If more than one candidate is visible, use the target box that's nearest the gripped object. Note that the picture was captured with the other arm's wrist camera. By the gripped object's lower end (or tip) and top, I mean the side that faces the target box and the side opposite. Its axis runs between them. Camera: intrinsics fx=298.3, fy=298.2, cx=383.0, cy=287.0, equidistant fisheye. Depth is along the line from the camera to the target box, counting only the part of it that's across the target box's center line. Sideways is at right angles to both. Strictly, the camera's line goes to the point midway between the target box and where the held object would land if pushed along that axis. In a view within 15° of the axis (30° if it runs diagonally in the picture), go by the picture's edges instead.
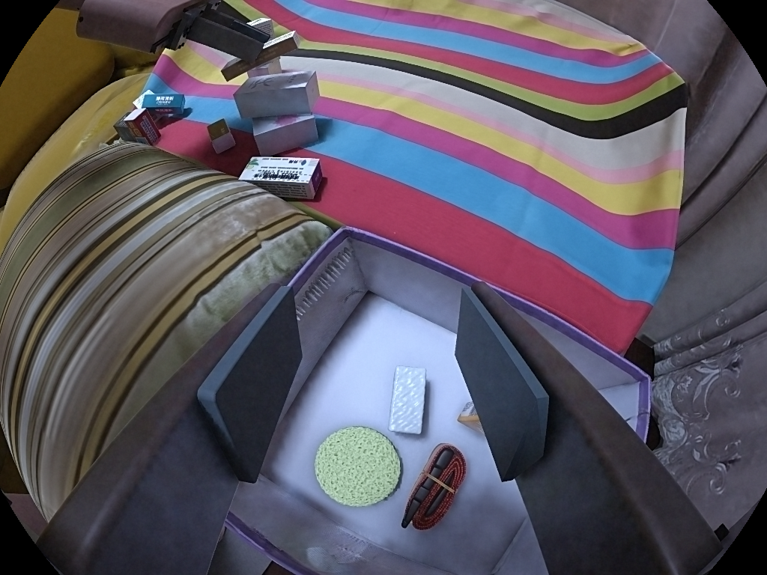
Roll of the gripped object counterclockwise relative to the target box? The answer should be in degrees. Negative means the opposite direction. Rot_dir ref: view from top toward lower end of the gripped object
14
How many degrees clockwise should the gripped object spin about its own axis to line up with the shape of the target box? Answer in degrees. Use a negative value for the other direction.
14
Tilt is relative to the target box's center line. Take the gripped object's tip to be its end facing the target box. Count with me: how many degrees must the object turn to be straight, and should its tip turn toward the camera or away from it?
6 degrees, away from the camera.
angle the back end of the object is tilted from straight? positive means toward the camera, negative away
-6°
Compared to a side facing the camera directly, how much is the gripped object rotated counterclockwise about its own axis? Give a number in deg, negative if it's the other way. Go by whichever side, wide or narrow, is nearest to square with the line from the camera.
-16
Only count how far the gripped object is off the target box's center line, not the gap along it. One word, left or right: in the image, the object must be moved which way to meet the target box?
right
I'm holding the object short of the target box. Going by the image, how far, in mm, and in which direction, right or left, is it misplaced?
5.3 mm, left
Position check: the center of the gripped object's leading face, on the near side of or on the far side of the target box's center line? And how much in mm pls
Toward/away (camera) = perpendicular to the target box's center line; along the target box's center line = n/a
Can't tell exactly from this view: probably between 11.0 mm to the near side and 3.0 mm to the far side. I'd look again from closer, or from another side.
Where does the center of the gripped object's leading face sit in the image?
(263, 60)
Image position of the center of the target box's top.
(273, 81)
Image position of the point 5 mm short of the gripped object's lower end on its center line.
(261, 56)
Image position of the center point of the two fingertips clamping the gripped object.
(261, 48)
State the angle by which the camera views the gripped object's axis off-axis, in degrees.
79
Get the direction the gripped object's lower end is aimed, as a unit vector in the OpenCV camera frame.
[0.23, 0.43, 0.87]
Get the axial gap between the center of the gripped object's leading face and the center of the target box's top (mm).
28.5
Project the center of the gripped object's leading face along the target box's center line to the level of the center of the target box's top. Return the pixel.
(269, 83)
